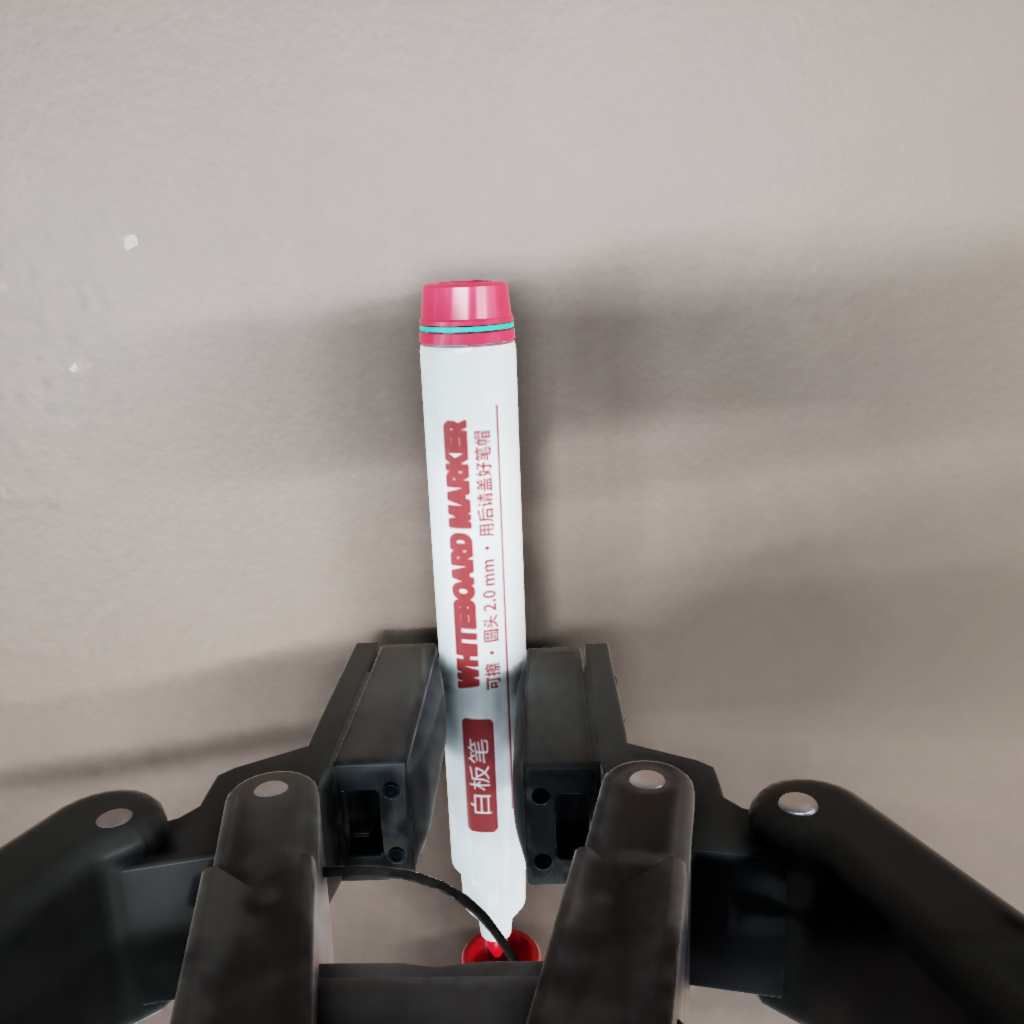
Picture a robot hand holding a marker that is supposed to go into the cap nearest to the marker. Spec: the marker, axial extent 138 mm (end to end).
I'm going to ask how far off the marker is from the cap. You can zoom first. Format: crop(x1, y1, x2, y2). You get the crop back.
crop(400, 804, 620, 1024)
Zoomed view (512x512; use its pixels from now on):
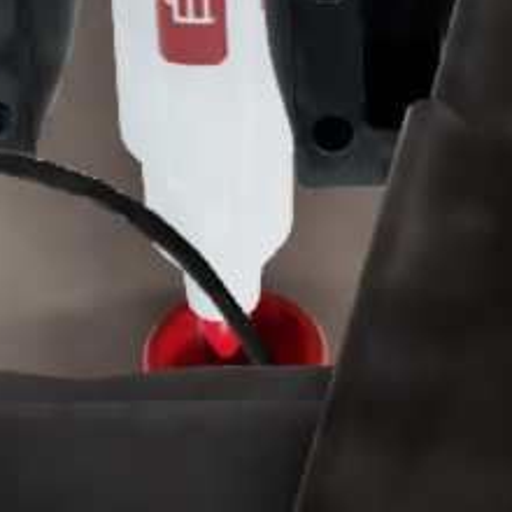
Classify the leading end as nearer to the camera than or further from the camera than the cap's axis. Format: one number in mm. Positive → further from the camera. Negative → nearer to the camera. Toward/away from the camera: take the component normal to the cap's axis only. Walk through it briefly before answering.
Leading end at [226, 350], cap at [235, 348]
Gap along the axis ≈ 1.4 mm
Pushed straight in, it lands at [226, 363]
Its miss has a component of 14.4 px nearer to the camera
Scale that way ≈ 7.86 px/mm
Offset = 14.4 / 7.86 = 1.8 mm
So: -1.8
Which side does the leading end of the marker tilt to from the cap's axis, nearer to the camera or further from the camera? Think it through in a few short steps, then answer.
If it were straight, the marker would be seen about 50° from end-on
It's seen about 48° from end-on
Its rear end leans 50 - 48 = 2° nearer to the camera, so its leading end points further from the camera
So: Further
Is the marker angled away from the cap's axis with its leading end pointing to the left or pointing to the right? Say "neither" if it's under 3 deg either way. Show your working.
Leading end at [226, 350]
30 mm back along its center line: [212, 65]
If it were straight, that would be at [215, 59]
The difference has a component of 3.1 px to the left
At about 11.53 px/mm, that's 3.1 / 11.53 = 0.3 mm
Its rear end leans asin(0.3 / 30) = 1° that way, so its leading end points to the right
So: neither
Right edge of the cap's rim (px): [310, 344]
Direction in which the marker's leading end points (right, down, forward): [0.04, 0.96, 0.28]
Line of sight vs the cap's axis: 50 deg
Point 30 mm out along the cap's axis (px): [224, 60]
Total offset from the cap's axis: 2.0 mm
